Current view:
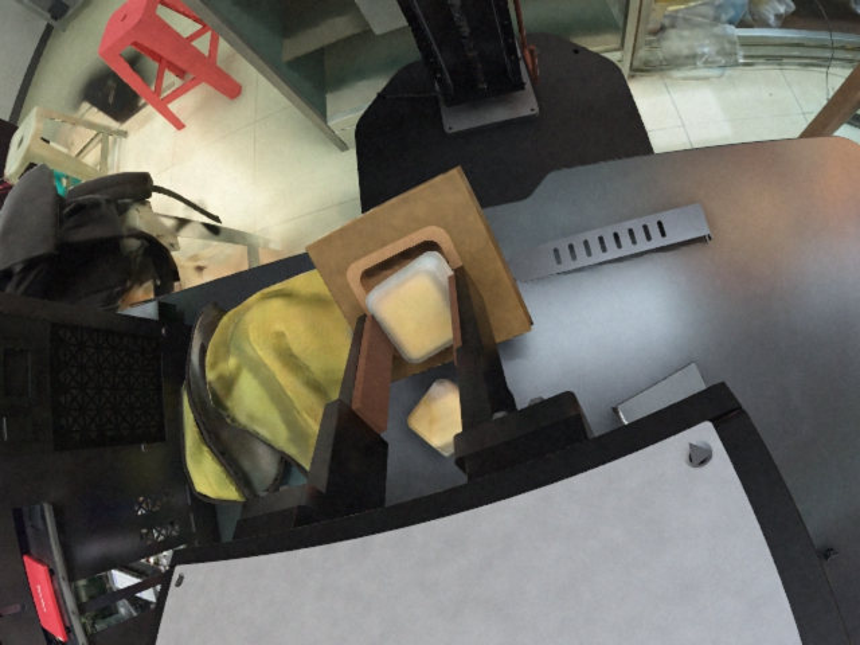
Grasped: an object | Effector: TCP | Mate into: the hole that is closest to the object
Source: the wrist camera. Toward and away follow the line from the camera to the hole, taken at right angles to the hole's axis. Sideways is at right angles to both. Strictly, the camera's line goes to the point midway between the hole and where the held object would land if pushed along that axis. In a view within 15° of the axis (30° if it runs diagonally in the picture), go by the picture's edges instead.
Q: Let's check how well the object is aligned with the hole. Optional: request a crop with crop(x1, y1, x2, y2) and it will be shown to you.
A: crop(260, 150, 530, 420)
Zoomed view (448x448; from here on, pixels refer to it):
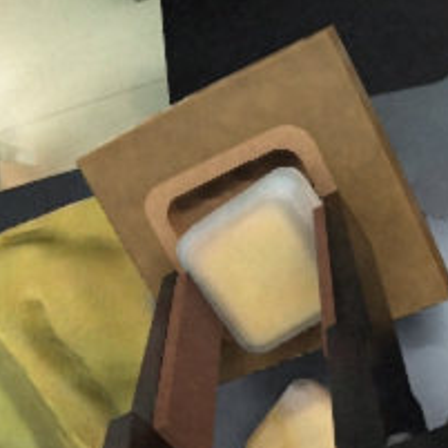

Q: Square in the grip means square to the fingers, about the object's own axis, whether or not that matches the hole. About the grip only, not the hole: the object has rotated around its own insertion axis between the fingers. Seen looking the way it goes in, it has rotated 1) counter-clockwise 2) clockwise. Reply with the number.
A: 1

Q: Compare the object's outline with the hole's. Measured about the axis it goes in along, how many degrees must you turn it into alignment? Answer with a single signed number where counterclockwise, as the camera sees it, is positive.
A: -8.7 degrees

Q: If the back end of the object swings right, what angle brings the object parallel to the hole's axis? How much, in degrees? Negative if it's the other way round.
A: 2.4
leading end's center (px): [275, 255]
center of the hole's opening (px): [259, 240]
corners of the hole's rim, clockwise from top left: [158, 204], [292, 141], [360, 277], [229, 329]
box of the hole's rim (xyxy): [158, 141, 360, 329]
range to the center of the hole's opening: 18.0 cm
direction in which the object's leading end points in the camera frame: [0.16, -0.35, 0.92]
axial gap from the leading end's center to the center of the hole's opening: 0.005 m
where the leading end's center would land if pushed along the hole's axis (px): [278, 246]
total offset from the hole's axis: 0.005 m
